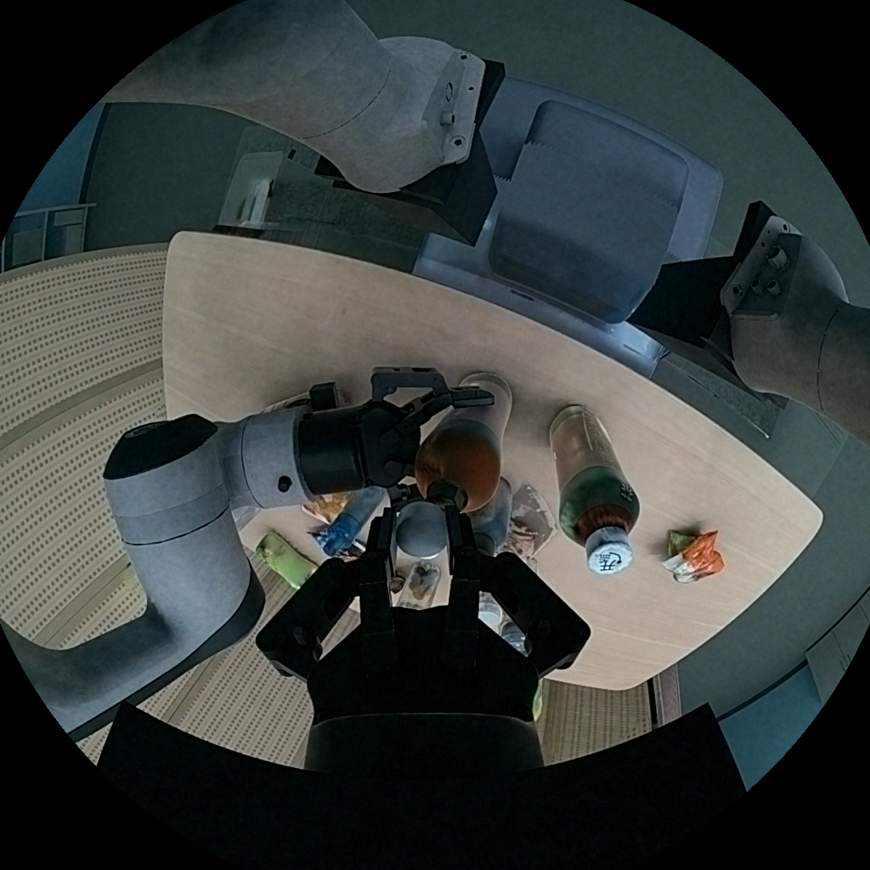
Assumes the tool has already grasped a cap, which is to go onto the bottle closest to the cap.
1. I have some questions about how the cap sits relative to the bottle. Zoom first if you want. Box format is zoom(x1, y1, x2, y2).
zoom(380, 460, 480, 560)
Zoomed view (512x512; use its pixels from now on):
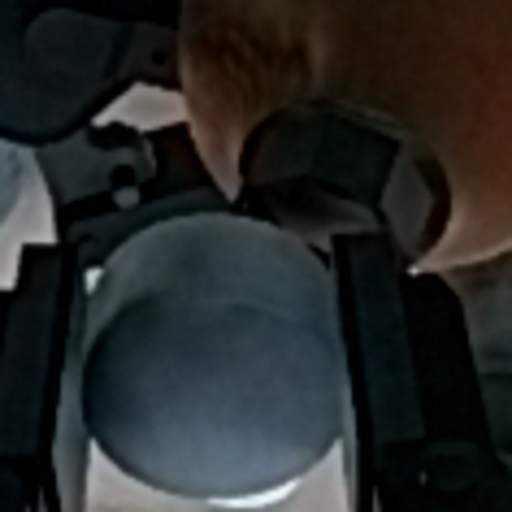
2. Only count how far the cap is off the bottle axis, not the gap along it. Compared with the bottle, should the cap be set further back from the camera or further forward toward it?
Further forward
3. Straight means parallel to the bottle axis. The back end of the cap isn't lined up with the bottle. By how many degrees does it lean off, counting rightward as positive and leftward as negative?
+15°
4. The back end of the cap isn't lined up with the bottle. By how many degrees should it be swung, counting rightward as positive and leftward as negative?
-15°
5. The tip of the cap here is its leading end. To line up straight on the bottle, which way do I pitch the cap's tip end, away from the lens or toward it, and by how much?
Toward the lens, 8°
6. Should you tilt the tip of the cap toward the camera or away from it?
toward
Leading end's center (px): [214, 313]
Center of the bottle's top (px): [312, 255]
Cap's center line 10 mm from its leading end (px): [214, 367]
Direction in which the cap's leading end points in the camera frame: [-0.04, -0.39, 0.92]
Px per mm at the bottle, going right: 8.3
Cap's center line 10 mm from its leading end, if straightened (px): [189, 368]
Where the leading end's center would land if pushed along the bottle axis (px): [241, 253]
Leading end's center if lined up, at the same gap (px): [288, 316]
